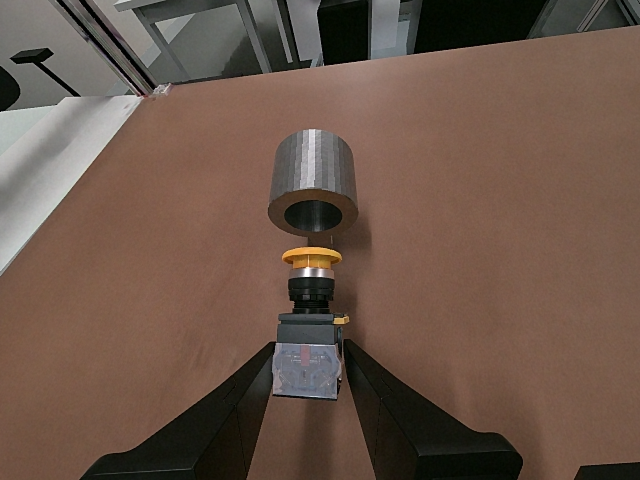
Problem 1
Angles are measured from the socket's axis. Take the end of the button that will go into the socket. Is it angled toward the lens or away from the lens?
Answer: Toward the lens
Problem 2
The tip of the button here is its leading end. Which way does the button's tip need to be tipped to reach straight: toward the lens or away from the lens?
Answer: Away from the lens, by 8.2°.
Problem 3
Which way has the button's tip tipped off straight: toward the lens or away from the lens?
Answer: Toward the lens, by 8.2°.
